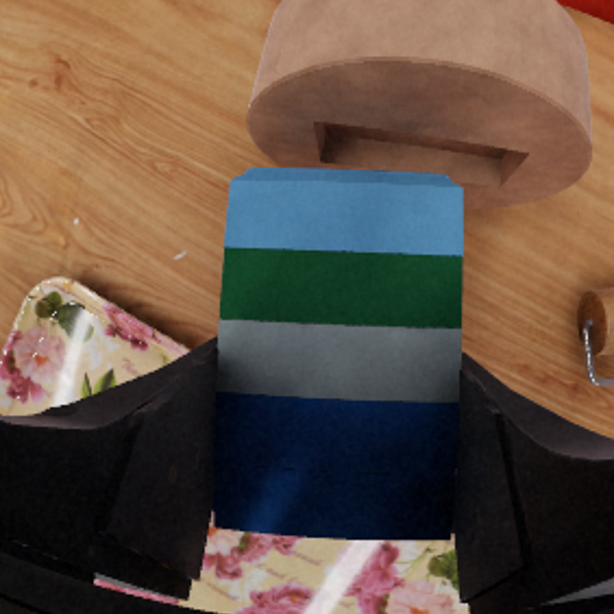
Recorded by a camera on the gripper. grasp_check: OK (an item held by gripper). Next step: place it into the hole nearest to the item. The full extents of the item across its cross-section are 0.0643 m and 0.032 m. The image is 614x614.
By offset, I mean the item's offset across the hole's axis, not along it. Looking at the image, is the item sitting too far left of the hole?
Yes

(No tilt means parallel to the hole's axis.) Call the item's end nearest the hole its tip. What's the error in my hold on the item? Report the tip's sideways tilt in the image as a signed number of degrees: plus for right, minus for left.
-5°

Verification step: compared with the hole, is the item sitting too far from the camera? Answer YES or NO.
NO

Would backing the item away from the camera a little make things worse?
No

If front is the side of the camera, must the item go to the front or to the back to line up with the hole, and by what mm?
To the back, 6.2 mm.
